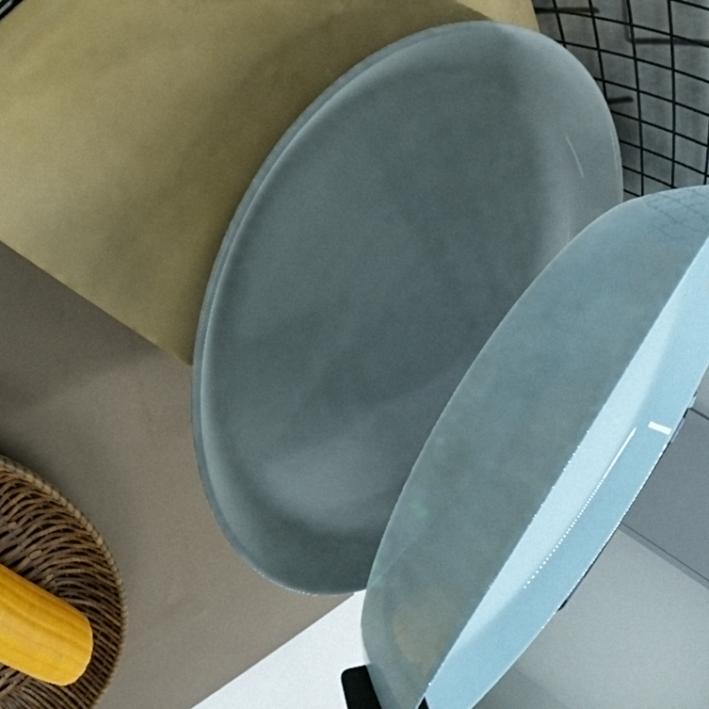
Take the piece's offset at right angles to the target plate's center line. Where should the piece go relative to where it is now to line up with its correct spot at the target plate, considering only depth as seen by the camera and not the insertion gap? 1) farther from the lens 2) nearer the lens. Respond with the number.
2
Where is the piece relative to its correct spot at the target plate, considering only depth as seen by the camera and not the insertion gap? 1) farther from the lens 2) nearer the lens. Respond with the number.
1
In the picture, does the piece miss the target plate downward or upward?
It misses downward in the picture.
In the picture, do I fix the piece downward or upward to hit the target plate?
Fix it upward in the picture.
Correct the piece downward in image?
No
